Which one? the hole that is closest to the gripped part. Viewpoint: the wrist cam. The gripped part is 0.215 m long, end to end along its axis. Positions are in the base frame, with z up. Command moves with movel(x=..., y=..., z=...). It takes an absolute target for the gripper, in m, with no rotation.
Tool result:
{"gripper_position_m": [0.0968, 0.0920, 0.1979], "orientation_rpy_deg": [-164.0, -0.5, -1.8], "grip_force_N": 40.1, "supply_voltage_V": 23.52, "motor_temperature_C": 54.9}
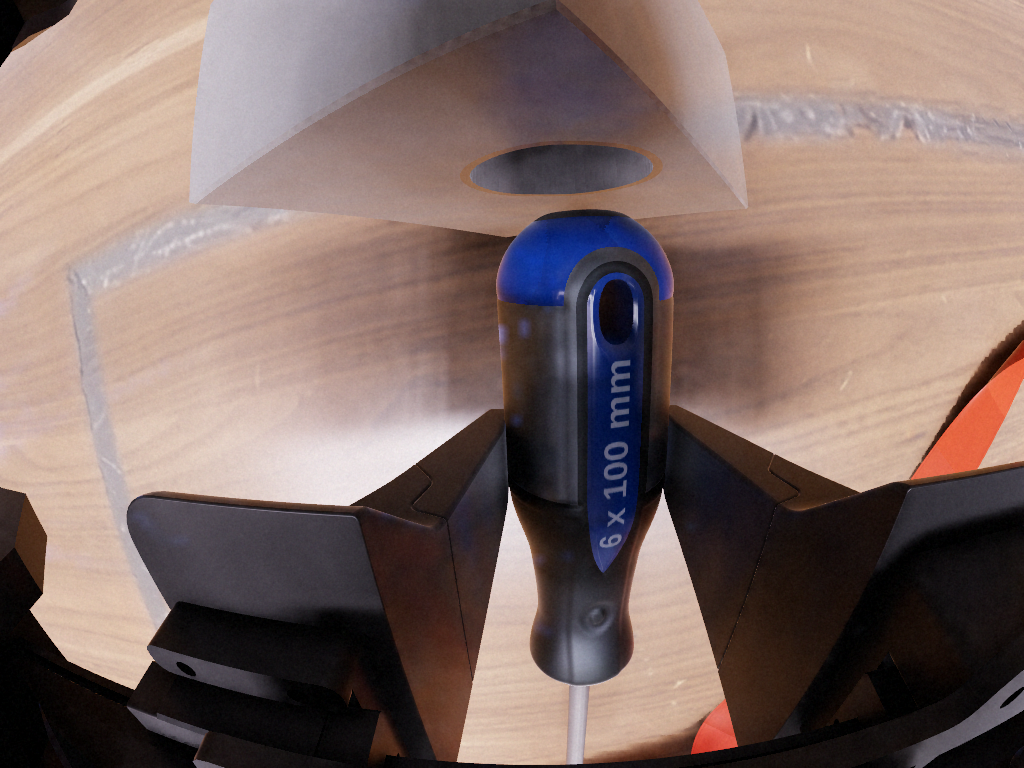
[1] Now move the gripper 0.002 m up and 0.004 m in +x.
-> movel(x=0.1008, y=0.0920, z=0.1999)
